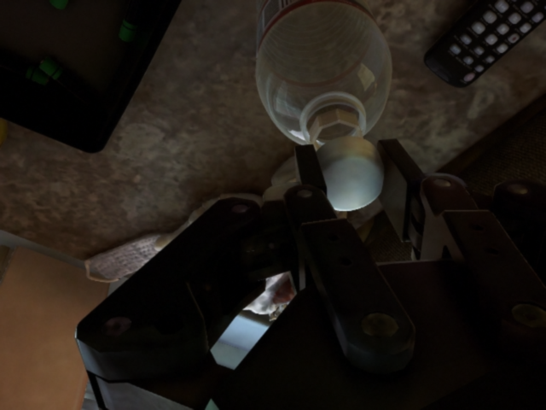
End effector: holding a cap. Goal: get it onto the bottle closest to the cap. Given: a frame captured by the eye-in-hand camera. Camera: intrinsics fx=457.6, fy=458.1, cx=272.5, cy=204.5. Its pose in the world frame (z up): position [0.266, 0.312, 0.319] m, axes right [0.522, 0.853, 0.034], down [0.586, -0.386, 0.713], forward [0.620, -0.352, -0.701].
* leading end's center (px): [344, 167]
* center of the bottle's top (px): [337, 142]
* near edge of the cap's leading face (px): [337, 137]
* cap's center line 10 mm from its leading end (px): [349, 182]
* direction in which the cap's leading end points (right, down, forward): [-0.05, -0.61, 0.79]
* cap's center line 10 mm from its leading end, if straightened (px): [348, 185]
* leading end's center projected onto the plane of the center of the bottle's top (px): [338, 138]

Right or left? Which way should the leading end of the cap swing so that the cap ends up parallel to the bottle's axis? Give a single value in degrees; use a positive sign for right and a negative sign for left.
2.9

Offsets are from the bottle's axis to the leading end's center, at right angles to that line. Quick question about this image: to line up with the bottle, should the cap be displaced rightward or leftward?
It should be displaced leftward.

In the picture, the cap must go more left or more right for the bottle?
More left

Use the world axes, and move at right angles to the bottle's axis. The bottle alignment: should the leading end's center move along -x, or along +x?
+x

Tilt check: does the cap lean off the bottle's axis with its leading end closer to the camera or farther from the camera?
farther

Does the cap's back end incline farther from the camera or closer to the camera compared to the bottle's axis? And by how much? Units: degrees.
7.1° closer

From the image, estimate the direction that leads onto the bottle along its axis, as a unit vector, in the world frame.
[0.00, 0.00, -1.00]

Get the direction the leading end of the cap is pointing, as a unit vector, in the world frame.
[0.10, -0.08, -0.99]

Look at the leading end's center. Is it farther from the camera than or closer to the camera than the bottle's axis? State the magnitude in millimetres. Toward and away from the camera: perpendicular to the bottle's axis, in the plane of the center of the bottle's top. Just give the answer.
1.7 mm closer
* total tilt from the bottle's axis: 7.7°
